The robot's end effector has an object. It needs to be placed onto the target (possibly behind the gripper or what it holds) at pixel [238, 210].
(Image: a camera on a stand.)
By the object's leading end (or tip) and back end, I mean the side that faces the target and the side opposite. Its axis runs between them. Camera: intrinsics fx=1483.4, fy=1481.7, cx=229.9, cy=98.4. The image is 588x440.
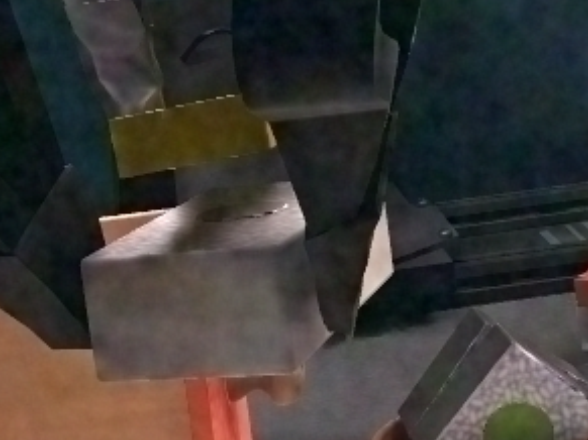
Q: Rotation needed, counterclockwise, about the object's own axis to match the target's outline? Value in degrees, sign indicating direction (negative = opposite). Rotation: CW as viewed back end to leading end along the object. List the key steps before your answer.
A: Across its leading end, its midline runs from x=156, y=166 to x=288, y=140
Matched to the target, that would run from x=161, y=164 to x=285, y=141
So it's rolled about 13° counterclockwise
So: -13

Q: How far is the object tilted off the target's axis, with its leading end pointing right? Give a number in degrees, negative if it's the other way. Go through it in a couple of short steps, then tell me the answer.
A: Leading end at x=222, y=153
10 mm back along its center line: x=212, y=100
If it were straight, that would be at x=214, y=100
The difference has a component of 2.8 px left
At about 5.43 px/mm, that's 2.8 / 5.43 = 0.5 mm
Its back end leans asin(0.5 / 10) = 3° that way, so its leading end points right
So: 3

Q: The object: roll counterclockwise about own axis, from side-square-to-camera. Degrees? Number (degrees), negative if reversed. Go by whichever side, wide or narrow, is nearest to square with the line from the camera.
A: -7

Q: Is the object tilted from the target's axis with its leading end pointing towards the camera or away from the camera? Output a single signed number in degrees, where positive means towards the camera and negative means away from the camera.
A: 5

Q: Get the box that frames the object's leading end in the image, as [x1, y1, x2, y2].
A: [119, 132, 302, 181]

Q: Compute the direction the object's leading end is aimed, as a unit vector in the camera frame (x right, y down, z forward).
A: [0.19, 0.98, 0.00]

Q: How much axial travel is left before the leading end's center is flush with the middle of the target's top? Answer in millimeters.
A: 10.3 mm

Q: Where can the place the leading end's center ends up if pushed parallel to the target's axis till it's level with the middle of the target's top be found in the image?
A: x=230, y=208
